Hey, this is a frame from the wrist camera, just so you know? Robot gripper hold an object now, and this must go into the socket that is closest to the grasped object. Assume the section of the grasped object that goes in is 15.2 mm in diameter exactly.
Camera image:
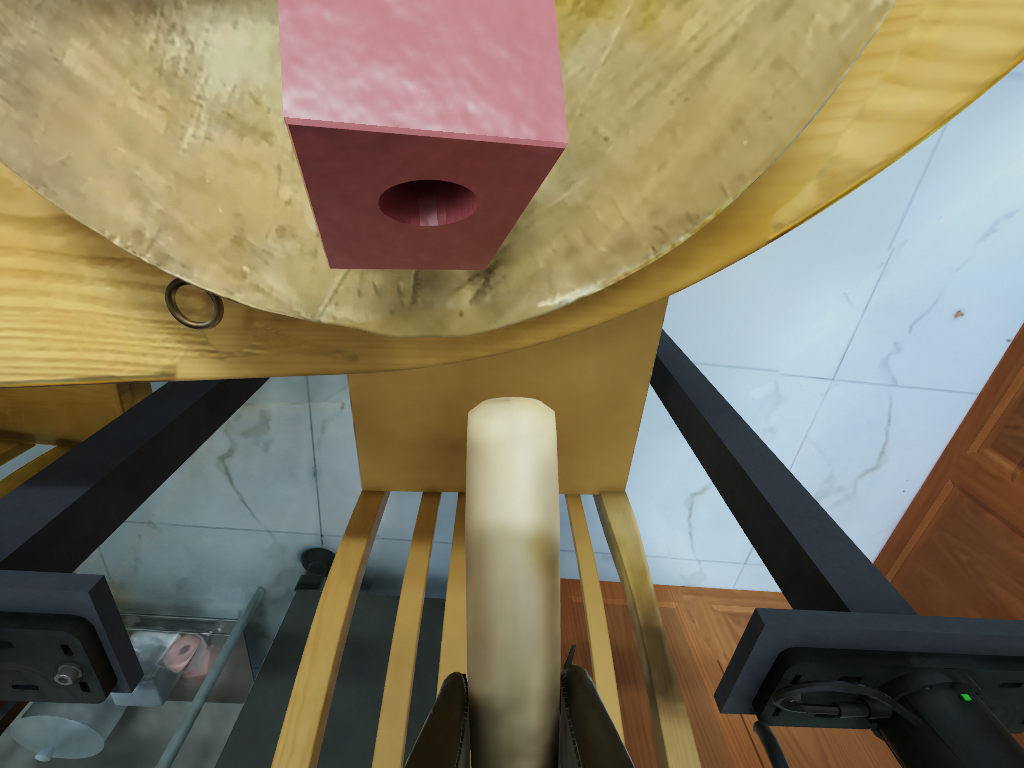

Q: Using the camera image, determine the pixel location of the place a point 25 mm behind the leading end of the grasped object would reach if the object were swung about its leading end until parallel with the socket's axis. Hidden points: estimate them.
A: [525, 565]

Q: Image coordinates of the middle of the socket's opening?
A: [429, 205]

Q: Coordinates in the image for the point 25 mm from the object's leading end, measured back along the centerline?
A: [512, 549]

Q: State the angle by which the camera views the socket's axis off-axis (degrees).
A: 64

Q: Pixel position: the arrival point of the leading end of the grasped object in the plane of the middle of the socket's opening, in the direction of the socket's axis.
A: [493, 186]

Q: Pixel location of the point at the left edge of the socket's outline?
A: [379, 207]

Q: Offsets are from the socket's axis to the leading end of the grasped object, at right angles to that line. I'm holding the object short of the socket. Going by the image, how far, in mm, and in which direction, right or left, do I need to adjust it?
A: 10.8 mm, left

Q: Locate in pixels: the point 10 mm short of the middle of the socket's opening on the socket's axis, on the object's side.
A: [433, 262]

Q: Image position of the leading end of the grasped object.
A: [511, 400]

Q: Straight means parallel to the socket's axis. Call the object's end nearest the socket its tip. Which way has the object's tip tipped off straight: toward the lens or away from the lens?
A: Toward the lens, by 14°.

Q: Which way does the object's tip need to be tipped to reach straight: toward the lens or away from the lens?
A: Away from the lens, by 14°.

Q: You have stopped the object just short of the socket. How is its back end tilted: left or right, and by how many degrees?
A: Left, 3°

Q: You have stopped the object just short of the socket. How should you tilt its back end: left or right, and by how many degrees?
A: Right, 3°

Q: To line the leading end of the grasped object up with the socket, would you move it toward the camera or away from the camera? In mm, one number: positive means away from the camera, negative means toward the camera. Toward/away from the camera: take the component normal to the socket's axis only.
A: 5.5

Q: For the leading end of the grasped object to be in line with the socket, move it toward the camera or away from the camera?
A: away

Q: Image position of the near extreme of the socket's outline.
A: [423, 179]
